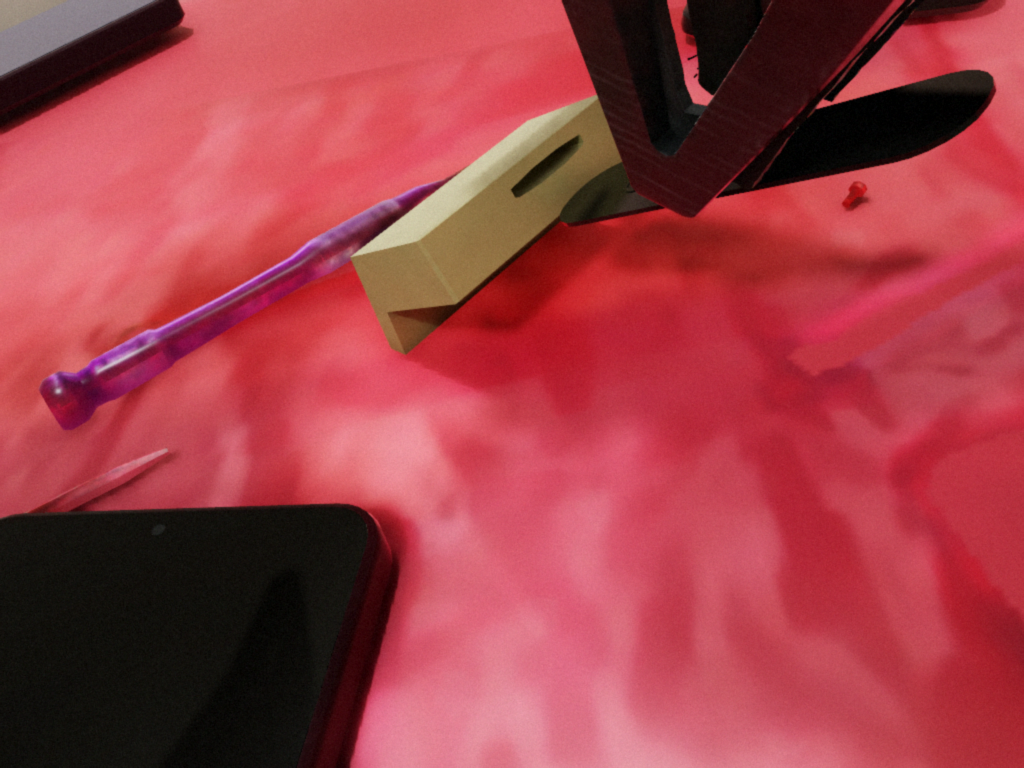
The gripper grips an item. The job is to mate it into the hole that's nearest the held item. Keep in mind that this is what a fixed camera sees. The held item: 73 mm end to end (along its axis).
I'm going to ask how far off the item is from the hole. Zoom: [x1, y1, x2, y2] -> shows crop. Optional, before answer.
[420, 0, 890, 470]
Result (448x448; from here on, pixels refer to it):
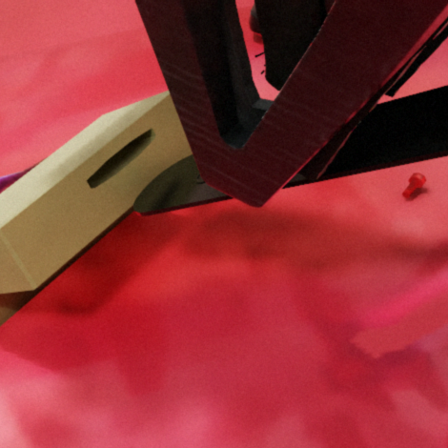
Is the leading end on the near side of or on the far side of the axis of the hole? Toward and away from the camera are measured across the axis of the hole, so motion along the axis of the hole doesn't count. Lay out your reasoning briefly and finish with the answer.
Leading end at (146, 190), hole at (122, 158)
Gap along the axis ≈ 2.3 mm
Pushed straight in, it lands at (138, 192)
Its miss has a component of 6.8 px to the far side
Scale that way ≈ 4.22 px/mm
Offset = 6.8 / 4.22 = 1.6 mm
Final answer: Far side
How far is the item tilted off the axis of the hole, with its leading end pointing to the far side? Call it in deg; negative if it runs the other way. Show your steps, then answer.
If it were straight, the item would be seen about 40° from end-on
It's seen about 41° from end-on
Its back end leans 41 - 40 = 1° to the far side, so its leading end points to the near side
Final answer: -1
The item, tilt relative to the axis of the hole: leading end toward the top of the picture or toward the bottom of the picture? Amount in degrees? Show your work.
Leading end at (146, 190)
50 mm back along its center line: (376, 136)
If it were straight, that would be at (372, 135)
The difference has a component of 1.8 px toward the bottom of the picture
At about 7.32 px/mm, that's 1.8 / 7.32 = 0.2 mm
Its back end leans asin(0.2 / 50) = 0° that way
Final answer: 0 deg
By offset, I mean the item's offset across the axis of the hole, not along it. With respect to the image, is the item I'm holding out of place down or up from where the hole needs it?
down
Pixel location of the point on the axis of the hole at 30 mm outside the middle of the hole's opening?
(238, 123)
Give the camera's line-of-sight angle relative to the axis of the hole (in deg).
39 deg
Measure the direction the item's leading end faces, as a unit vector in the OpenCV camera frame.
[-0.59, -0.01, 0.81]
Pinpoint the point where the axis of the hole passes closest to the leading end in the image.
(130, 156)
